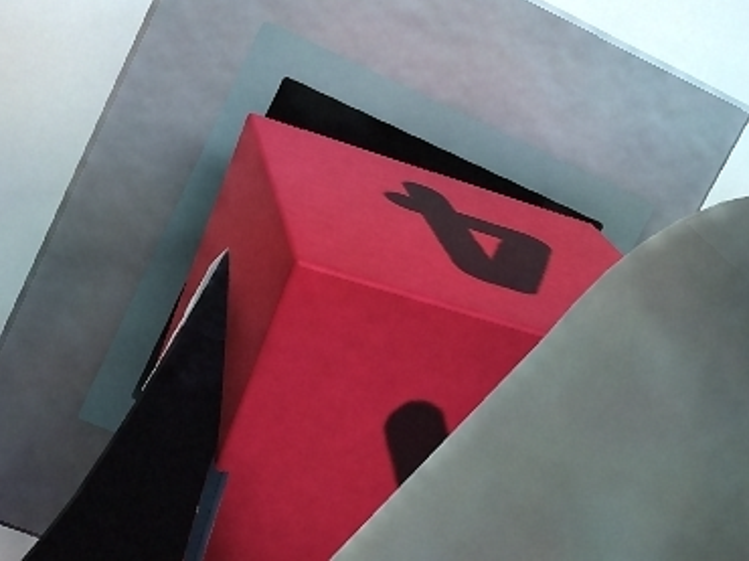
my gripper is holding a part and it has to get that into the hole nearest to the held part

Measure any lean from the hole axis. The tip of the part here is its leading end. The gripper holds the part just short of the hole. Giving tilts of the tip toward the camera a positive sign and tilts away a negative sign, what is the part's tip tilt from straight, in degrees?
+4.8°
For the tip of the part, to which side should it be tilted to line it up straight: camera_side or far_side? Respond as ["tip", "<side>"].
["tip", "far_side"]
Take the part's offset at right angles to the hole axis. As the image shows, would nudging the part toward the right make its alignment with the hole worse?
No
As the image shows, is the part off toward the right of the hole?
No
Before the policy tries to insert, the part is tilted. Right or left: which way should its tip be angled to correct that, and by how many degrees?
Right, 2.2 degrees
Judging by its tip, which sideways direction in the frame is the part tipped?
Left
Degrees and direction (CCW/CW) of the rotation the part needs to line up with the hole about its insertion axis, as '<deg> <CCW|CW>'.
5.5 CW
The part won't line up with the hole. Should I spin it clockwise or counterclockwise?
Spin it 5.5° clockwise.
